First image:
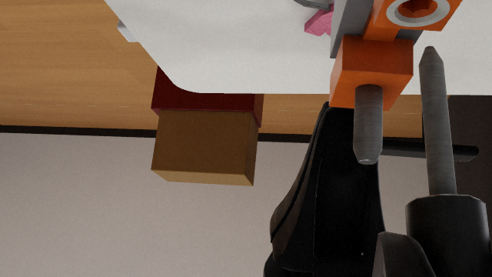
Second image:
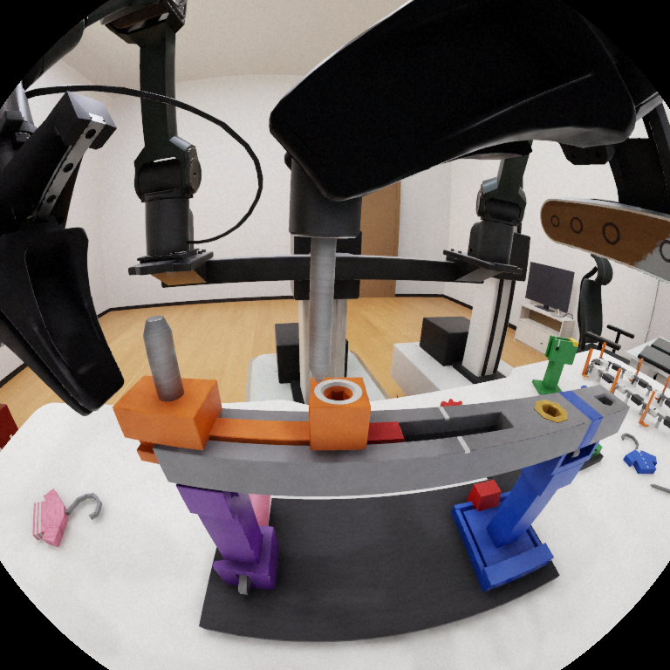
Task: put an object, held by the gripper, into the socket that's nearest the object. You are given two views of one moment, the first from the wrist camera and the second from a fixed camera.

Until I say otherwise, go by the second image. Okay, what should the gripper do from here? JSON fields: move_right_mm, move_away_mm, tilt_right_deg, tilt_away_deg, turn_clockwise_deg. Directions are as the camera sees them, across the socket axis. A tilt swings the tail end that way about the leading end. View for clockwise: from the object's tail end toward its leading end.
{"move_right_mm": 5.9, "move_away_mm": 5.1, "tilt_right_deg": -1, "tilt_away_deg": 3, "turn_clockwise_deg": 0}
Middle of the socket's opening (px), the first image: (417, 11)
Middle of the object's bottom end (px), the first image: (429, 47)
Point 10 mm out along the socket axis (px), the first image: (417, 47)
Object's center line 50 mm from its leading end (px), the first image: (447, 244)
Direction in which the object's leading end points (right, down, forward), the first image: [0.04, -0.95, 0.32]
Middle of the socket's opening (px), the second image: (338, 390)
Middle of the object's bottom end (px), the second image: (318, 381)
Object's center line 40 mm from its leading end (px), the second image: (324, 235)
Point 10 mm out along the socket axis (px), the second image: (339, 362)
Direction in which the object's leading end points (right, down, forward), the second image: [-0.05, 0.91, 0.40]
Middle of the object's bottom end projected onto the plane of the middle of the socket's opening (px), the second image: (318, 399)
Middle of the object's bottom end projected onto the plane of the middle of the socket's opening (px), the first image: (428, 25)
